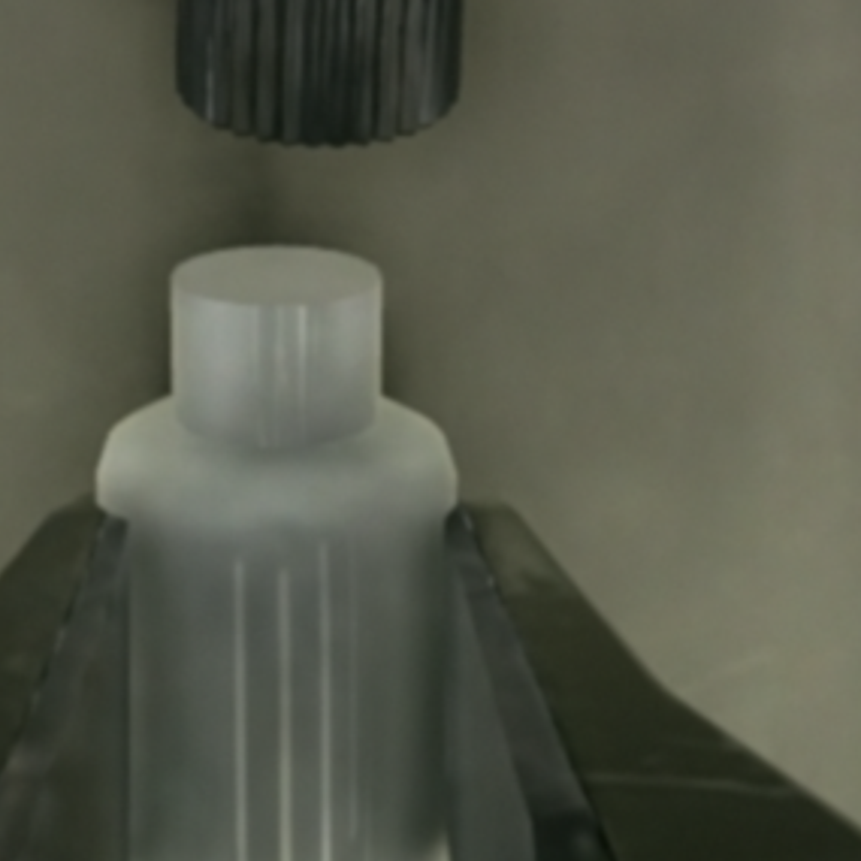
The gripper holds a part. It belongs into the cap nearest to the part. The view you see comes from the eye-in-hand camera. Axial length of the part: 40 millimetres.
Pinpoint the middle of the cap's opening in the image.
(316, 93)
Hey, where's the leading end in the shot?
(276, 275)
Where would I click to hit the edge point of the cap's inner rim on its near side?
(316, 143)
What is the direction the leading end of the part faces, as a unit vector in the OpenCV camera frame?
[-0.01, -0.95, -0.32]
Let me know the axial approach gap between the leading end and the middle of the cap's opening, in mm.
10.0 mm
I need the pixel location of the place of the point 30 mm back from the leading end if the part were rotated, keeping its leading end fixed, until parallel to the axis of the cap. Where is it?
(265, 695)
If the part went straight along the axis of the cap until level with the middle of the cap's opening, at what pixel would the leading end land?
(279, 114)
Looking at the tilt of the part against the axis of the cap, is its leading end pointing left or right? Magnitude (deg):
Left, 1°
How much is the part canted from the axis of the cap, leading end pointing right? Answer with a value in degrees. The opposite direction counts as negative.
-1
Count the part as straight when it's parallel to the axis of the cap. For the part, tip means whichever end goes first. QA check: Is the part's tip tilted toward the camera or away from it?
The tip is tilted 12° away from the camera.
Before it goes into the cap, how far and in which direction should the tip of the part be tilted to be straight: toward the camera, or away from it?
12° toward the camera
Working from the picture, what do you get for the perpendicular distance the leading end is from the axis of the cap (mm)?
3.5 mm
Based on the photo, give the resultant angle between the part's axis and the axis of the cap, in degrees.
12°
